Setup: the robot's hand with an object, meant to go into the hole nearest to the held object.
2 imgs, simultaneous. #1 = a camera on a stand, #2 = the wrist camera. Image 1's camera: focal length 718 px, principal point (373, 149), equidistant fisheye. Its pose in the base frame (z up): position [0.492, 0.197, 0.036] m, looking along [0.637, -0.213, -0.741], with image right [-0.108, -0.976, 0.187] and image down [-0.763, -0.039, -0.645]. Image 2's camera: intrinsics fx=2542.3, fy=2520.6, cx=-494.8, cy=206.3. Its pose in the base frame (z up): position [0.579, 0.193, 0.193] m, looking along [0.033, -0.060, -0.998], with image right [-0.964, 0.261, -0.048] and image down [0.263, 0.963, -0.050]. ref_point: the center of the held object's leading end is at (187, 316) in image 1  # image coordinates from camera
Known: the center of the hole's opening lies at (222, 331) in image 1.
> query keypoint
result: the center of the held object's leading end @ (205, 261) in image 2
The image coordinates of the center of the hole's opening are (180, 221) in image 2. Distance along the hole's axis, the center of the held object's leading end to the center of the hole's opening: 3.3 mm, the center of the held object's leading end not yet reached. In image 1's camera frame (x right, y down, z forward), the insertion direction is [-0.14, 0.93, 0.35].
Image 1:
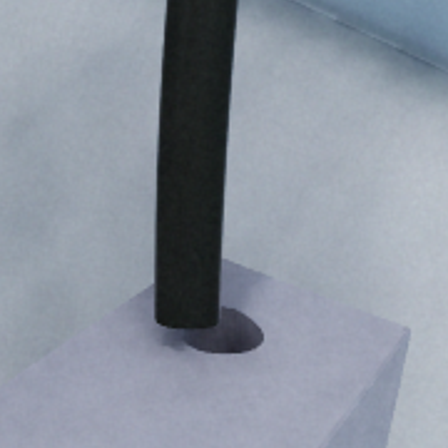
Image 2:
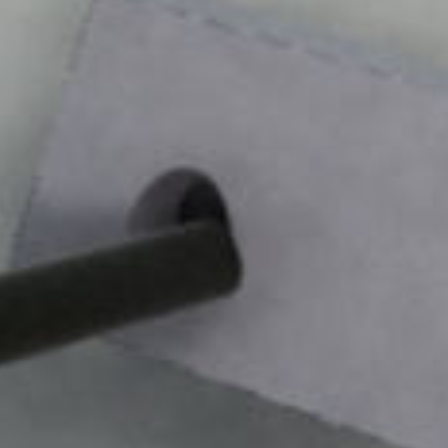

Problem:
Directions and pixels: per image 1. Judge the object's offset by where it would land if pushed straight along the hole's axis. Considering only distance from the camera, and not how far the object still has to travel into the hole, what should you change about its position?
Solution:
Move it farther from the camera
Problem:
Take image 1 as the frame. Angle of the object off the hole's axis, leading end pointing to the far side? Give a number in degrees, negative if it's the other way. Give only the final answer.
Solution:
-10
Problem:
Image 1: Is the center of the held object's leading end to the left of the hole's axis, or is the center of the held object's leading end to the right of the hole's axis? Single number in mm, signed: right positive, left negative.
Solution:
-4.1
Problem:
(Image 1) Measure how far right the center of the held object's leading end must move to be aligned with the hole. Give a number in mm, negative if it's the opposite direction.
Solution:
4.1
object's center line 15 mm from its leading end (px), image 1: (190, 184)
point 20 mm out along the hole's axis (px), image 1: (231, 172)
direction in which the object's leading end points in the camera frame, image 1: [-0.10, 0.98, 0.19]
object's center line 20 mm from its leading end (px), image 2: (102, 290)
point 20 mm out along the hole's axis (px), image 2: (115, 235)
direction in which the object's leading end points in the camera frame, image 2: [0.64, -0.11, 0.76]
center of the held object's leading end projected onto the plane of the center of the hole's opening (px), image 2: (214, 259)
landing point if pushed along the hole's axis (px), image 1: (186, 340)
